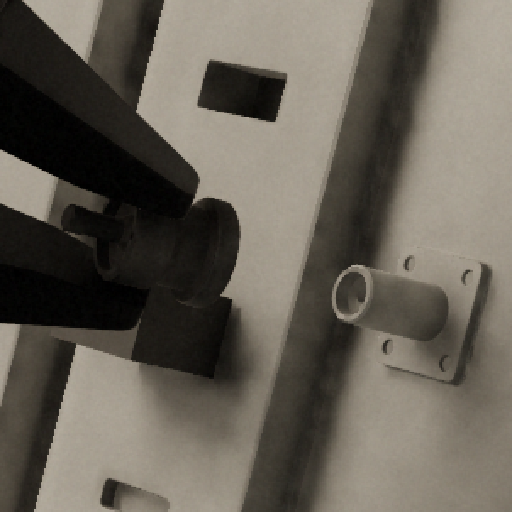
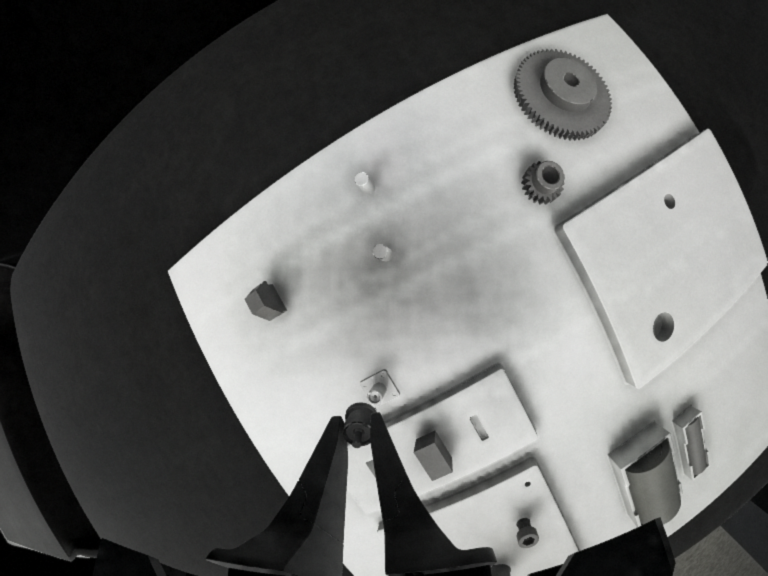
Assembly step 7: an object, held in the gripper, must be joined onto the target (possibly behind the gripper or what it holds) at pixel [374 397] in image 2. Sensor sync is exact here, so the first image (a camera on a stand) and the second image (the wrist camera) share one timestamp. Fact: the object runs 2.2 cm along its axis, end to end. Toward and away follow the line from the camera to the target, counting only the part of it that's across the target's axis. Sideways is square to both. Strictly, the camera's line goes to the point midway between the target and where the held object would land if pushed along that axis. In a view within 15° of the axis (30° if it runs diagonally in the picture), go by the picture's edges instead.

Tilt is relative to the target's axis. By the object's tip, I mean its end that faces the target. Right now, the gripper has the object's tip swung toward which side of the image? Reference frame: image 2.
Left
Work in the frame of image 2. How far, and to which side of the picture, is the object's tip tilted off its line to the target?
12° to the left
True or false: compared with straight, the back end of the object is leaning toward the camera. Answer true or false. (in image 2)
false
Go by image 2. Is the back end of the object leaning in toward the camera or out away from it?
away
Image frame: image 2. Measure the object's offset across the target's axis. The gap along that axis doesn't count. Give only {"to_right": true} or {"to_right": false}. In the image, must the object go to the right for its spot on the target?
{"to_right": true}
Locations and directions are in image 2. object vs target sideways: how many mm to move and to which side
0.8 mm, right
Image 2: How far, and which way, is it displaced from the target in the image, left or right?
0.8 mm left
